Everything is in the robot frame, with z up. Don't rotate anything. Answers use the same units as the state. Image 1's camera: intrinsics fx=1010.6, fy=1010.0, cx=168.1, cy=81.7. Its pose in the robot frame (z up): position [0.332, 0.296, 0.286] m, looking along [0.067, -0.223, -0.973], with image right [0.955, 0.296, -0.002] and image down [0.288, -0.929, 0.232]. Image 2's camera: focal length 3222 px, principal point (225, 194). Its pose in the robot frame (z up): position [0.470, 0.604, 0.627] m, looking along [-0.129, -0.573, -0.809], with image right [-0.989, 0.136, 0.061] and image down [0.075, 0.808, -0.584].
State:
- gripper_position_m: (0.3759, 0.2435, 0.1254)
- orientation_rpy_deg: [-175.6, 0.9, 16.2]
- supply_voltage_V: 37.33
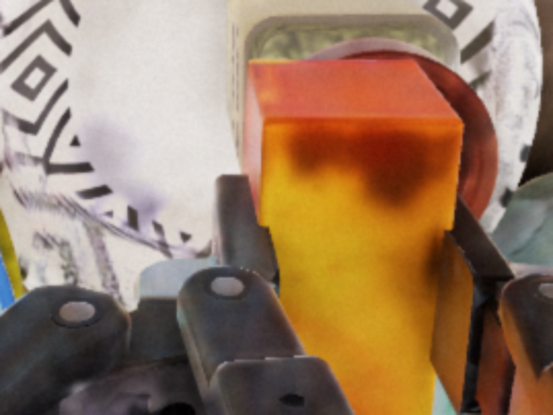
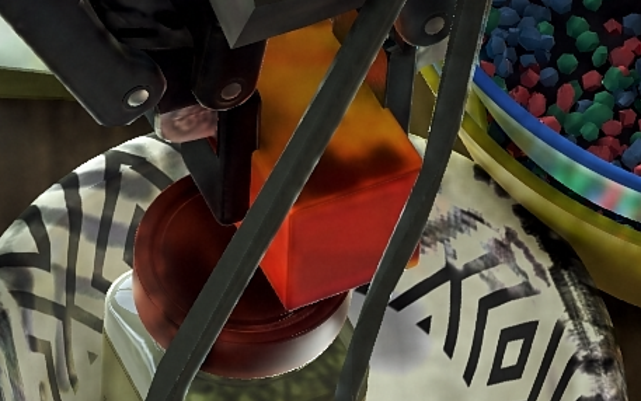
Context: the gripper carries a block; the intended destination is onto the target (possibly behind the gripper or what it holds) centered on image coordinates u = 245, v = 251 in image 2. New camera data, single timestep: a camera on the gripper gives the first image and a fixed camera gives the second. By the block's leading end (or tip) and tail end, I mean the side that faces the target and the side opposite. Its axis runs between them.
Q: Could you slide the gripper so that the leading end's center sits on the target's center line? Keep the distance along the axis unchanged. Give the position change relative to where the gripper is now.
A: (0.0092, 0.0098, 0.0000)

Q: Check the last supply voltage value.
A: 37.33 V
